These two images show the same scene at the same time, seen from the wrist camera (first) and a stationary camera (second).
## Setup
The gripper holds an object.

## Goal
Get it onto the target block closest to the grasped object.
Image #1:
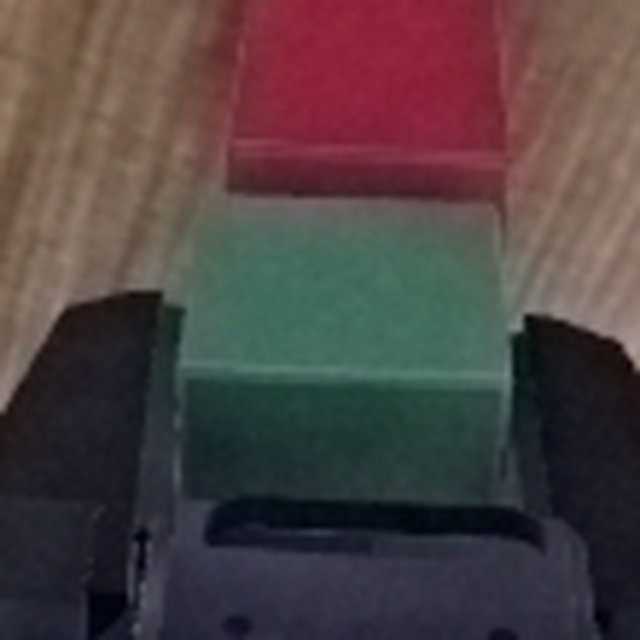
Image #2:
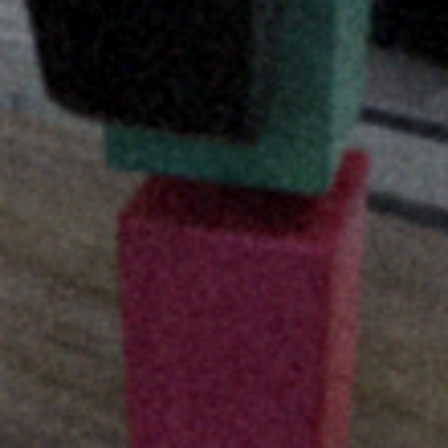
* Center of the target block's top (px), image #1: [362, 271]
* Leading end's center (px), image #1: [342, 315]
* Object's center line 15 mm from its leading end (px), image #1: [340, 404]
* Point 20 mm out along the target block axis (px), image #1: [359, 385]
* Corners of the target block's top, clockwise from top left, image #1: [225, 143], [514, 156], [491, 389], [220, 377]
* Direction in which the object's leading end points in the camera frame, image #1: [0.07, -0.37, 0.92]
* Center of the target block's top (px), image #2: [250, 179]
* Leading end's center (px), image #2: [241, 135]
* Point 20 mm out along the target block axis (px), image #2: [252, 42]
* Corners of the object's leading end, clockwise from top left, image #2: [172, 83], [364, 103], [327, 199], [103, 170]
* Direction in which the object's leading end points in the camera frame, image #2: [-0.01, 0.87, 0.50]
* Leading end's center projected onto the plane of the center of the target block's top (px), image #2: [241, 171]
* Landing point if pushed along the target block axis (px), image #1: [343, 285]

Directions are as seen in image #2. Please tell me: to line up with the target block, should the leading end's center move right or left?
Right

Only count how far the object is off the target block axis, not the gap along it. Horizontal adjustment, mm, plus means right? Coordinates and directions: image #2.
1 mm

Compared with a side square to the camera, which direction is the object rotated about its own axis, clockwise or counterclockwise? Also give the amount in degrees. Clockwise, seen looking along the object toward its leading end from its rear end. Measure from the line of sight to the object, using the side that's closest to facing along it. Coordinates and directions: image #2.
14° clockwise

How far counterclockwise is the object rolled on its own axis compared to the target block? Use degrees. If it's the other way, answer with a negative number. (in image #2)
1

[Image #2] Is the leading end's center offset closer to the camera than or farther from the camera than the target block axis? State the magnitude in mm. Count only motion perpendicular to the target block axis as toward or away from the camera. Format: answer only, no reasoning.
2 mm farther

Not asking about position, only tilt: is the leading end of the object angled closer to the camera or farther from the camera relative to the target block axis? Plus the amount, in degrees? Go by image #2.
1° farther
